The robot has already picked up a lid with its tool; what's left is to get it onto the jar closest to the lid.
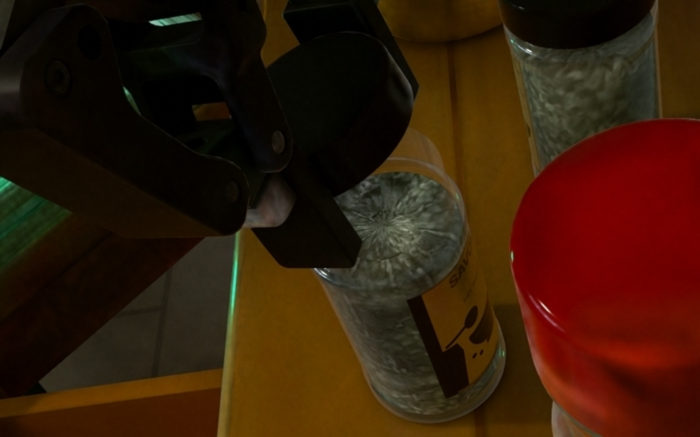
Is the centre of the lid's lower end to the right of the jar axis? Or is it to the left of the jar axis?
left
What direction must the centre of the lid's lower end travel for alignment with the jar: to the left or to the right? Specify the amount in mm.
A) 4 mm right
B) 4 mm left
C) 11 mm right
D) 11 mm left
A
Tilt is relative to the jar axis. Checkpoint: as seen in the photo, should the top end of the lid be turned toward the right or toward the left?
right
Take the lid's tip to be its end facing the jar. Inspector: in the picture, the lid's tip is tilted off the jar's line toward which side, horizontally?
Right
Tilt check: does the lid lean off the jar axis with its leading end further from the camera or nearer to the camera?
nearer
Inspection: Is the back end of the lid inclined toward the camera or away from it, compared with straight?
The back end is inclined 7° away from the camera.
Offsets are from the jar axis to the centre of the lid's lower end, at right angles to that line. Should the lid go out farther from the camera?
No
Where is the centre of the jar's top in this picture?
(379, 217)
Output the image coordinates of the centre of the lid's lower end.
(330, 133)
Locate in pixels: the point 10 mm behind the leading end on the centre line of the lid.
(309, 106)
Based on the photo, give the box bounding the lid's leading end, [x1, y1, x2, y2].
[252, 66, 413, 207]
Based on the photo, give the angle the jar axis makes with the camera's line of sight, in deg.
42 degrees
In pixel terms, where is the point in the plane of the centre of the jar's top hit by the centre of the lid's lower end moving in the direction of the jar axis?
(363, 214)
